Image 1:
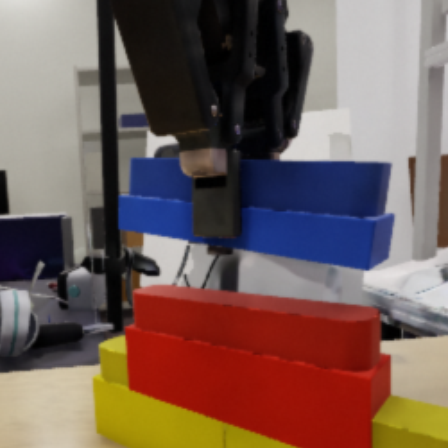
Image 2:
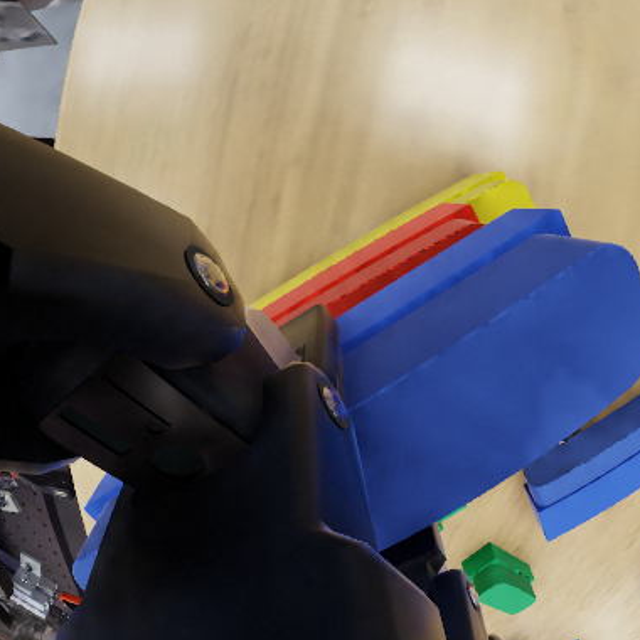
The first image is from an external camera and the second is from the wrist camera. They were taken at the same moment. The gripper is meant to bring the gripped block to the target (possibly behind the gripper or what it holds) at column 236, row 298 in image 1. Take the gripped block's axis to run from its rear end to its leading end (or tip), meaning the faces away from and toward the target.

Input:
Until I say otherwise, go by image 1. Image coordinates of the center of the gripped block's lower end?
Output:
(233, 241)
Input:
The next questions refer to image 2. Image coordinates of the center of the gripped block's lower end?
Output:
(327, 397)
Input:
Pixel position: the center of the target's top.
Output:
(333, 353)
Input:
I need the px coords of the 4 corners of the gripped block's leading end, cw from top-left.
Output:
(107, 467), (514, 206), (559, 314), (179, 539)
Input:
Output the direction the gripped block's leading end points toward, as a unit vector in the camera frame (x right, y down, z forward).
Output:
[-0.06, -0.33, 0.94]
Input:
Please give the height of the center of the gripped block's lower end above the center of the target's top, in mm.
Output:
28.5 mm
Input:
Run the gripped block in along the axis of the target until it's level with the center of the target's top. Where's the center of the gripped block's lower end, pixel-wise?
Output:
(330, 354)
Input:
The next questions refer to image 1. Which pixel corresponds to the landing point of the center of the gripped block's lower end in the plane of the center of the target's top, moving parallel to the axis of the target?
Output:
(235, 298)
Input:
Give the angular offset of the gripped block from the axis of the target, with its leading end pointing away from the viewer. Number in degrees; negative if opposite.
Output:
+4
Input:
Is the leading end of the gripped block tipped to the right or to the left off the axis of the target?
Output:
Left
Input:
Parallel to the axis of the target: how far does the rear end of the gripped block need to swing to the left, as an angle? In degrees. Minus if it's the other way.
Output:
+6
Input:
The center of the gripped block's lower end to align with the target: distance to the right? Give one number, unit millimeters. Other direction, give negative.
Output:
+0.5
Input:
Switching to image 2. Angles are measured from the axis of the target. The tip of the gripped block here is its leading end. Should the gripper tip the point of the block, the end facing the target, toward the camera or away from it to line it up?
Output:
Toward the camera
